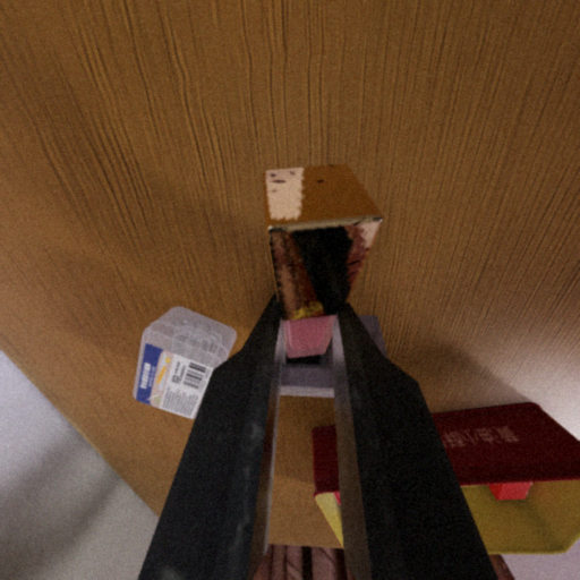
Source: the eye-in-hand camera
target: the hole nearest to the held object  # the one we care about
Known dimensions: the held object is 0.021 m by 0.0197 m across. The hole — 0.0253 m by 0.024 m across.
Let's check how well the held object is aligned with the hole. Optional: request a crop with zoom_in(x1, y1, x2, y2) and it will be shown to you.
zoom_in(240, 240, 400, 400)
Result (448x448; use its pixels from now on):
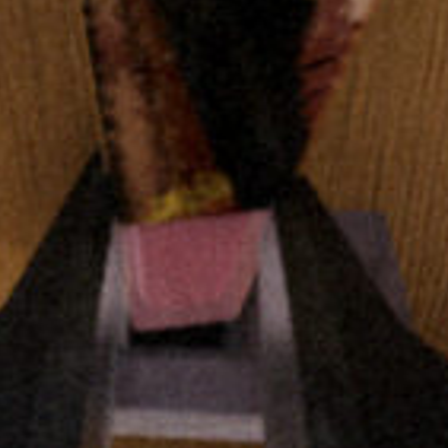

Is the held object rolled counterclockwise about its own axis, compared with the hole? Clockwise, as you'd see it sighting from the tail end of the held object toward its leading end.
yes

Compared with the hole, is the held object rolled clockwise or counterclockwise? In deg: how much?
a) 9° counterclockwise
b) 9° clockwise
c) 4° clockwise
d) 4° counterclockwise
a

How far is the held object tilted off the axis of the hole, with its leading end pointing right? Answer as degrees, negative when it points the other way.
0

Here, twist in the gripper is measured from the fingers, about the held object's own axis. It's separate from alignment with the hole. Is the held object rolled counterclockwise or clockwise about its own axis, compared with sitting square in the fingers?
counterclockwise

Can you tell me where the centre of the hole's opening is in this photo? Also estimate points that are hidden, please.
x=178, y=284

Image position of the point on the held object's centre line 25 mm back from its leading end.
x=181, y=216

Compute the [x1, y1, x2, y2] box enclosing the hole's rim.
[117, 227, 240, 350]

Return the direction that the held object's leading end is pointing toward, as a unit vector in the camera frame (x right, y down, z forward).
[0.03, 0.57, 0.82]

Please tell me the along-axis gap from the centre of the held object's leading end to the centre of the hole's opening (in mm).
6.5

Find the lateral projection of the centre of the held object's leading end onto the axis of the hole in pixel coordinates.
x=179, y=272

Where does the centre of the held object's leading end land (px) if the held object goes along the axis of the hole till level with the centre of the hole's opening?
x=176, y=283

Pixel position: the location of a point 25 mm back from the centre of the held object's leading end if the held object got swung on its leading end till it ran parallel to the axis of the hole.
x=180, y=213
